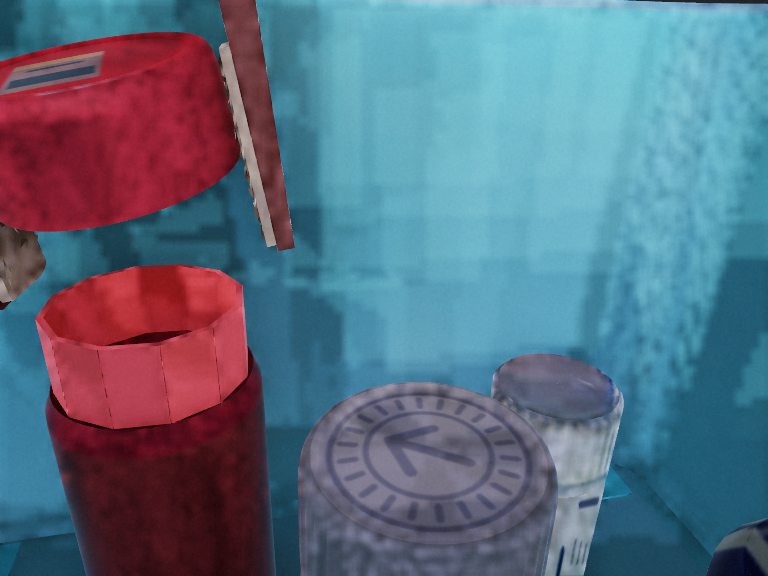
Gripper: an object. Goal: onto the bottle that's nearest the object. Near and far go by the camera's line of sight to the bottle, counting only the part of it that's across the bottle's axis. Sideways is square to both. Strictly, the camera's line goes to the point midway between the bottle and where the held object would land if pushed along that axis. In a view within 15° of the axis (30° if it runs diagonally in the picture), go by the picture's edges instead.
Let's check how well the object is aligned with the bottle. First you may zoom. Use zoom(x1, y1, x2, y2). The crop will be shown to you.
zoom(0, 0, 450, 450)
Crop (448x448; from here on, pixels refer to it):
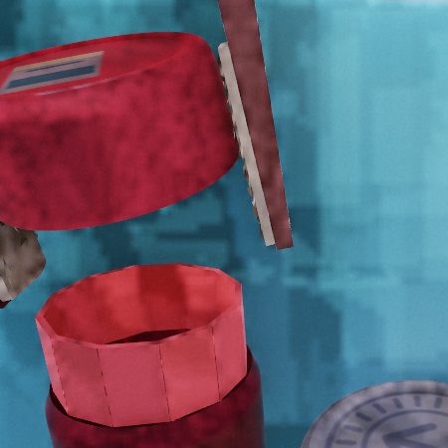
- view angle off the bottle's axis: 65 degrees
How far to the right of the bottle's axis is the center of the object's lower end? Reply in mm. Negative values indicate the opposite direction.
-0.5
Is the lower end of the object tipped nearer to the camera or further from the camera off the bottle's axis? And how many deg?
further, 6 degrees
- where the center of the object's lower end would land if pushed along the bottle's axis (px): (141, 294)
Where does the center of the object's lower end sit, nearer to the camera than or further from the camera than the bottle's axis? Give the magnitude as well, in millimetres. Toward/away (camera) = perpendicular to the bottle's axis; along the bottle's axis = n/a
further, 2.7 mm
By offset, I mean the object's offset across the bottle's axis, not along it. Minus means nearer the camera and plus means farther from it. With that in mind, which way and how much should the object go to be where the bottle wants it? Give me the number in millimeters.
-2.7 mm
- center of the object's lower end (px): (122, 172)
